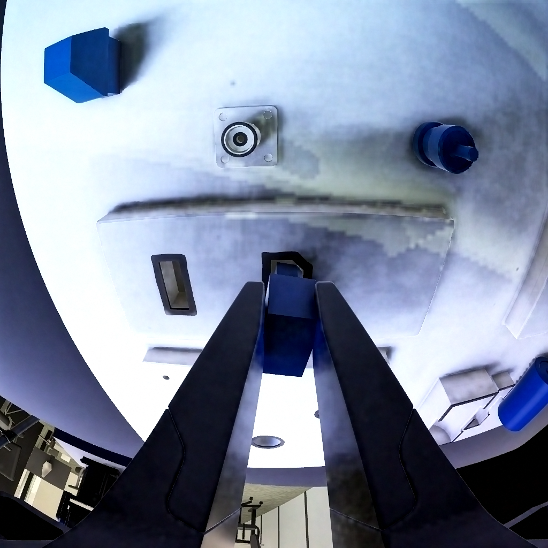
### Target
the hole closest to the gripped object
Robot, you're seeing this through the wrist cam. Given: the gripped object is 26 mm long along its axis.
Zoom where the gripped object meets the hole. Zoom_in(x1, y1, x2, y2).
zoom_in(200, 220, 350, 370)
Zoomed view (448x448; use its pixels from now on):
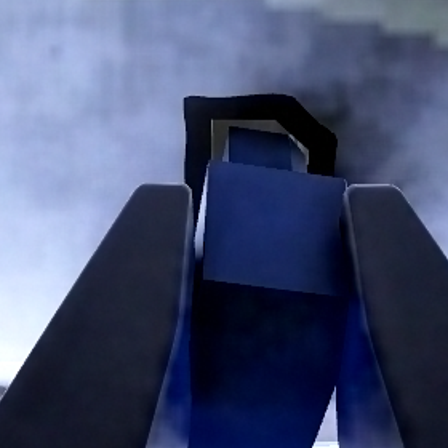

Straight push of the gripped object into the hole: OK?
Yes. It's lined up and straight, so slide it straight in.
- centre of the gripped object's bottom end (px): [254, 199]
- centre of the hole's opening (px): [259, 196]
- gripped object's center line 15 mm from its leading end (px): [256, 295]
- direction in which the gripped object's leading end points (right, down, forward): [0.02, -0.54, 0.84]
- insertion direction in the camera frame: [0.00, -0.52, 0.86]
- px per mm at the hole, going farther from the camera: 7.9

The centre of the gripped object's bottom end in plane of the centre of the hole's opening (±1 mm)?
yes
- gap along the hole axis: 1 mm
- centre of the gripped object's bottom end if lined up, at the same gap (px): [259, 200]
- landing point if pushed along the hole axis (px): [254, 195]
